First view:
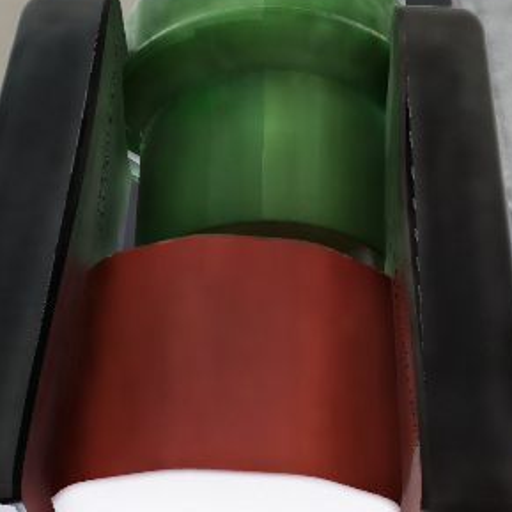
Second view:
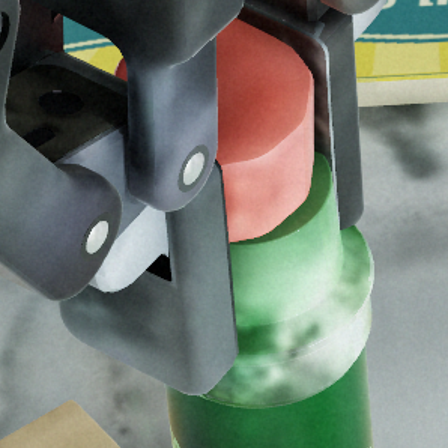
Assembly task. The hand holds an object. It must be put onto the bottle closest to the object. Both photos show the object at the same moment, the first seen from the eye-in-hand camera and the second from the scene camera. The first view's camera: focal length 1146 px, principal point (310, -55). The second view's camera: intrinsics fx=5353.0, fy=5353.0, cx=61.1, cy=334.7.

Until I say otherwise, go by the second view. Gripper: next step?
Swing the object's rear end 4° to the left and 4° away from the viewer, pivoting on its leading end. Move the object 3.6 mm to the right. Then slide it straight on.
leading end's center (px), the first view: (240, 305)
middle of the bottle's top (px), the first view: (267, 296)
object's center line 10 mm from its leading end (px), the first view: (232, 452)
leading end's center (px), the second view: (213, 169)
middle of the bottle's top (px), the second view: (245, 183)
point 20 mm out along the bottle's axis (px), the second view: (232, 62)
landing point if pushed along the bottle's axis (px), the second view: (214, 183)
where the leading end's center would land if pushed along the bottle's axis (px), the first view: (241, 274)
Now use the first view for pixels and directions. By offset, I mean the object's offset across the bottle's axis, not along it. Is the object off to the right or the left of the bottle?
It's off to the left.
